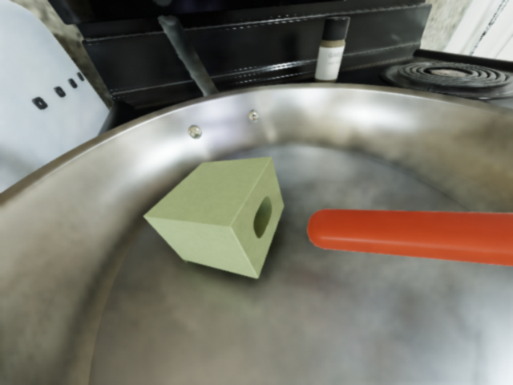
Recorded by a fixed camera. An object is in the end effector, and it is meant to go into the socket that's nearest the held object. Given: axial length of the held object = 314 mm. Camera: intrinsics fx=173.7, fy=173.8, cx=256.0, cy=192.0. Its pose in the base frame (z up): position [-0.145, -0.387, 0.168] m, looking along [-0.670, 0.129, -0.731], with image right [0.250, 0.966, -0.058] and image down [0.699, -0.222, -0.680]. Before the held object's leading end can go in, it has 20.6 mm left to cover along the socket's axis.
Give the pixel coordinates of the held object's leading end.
[308, 226]
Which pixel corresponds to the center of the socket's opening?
[263, 216]
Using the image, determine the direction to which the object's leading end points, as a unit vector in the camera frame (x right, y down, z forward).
[-0.88, 0.03, 0.47]
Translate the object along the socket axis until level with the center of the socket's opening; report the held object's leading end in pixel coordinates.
[261, 222]
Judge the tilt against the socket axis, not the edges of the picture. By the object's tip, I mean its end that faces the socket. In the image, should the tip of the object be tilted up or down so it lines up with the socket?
up
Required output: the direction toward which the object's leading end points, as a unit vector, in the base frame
[-0.51, -0.80, -0.32]
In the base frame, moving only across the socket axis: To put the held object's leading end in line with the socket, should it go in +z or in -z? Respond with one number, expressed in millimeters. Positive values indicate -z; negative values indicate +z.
-0.4
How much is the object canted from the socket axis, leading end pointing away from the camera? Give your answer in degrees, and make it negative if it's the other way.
+2
